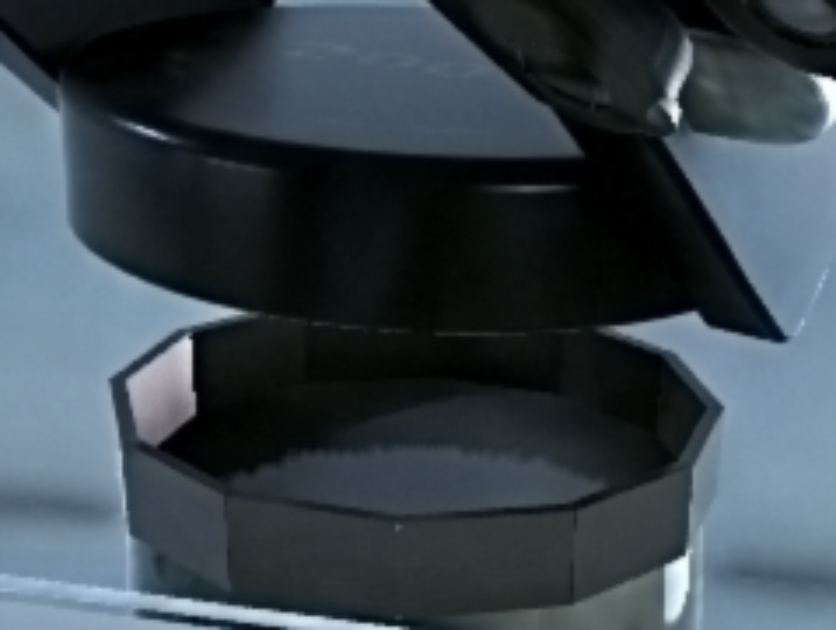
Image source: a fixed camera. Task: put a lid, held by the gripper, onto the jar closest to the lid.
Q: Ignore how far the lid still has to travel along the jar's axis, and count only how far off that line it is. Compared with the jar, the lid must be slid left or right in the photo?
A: Left
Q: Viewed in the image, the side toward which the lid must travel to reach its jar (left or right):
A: Left
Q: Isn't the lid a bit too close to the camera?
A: No
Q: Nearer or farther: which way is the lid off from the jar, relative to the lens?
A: Farther
